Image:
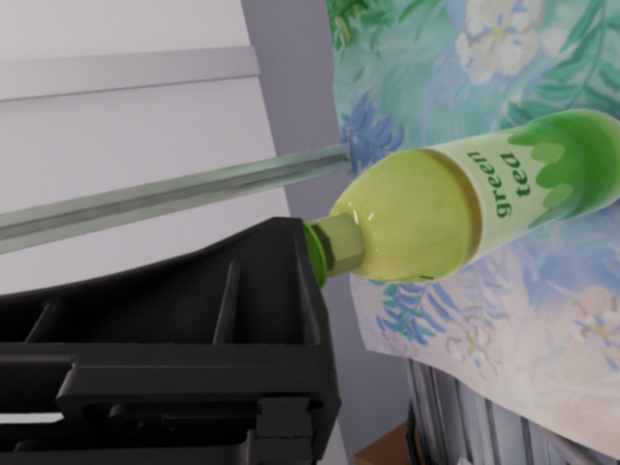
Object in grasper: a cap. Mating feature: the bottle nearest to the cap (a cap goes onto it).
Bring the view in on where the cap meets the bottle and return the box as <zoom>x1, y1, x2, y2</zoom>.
<zoom>240, 170, 380, 310</zoom>
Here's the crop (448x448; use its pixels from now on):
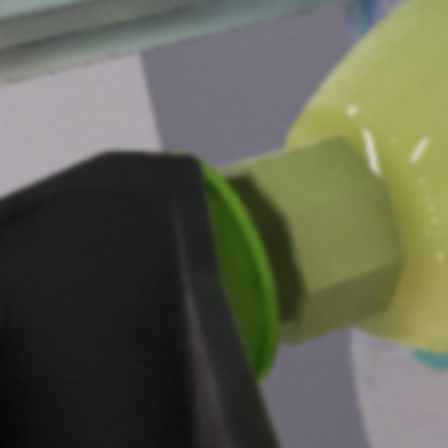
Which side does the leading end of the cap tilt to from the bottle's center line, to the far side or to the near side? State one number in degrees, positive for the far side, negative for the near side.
+4.9
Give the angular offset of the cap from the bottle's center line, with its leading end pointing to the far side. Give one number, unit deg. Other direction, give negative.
+4.9
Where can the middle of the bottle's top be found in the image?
(253, 255)
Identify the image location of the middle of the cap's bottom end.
(204, 271)
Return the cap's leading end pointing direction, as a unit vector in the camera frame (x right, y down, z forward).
[0.83, -0.26, 0.50]
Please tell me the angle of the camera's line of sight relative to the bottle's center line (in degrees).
64.4°
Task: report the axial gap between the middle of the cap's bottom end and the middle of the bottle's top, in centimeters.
0.76 cm
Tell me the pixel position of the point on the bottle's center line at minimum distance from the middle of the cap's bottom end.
(204, 271)
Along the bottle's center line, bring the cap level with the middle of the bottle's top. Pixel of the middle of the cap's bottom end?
(253, 255)
